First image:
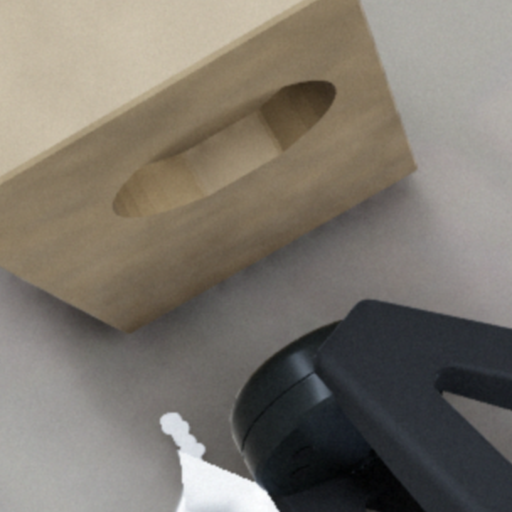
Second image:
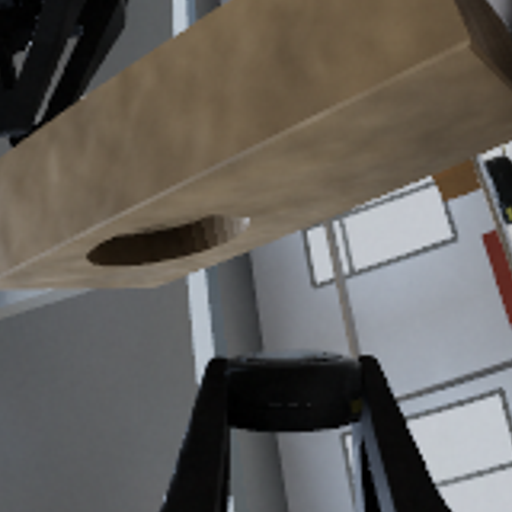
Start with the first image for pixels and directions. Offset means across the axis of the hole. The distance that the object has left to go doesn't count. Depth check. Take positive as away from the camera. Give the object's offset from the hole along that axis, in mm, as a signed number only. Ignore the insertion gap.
+19

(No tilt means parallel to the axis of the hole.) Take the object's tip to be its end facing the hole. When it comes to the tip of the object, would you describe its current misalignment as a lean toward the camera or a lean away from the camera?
Away

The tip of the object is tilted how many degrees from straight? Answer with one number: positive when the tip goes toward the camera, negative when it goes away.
-15.7°

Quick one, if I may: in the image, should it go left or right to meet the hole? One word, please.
right

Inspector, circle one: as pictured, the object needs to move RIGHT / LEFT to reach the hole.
Right
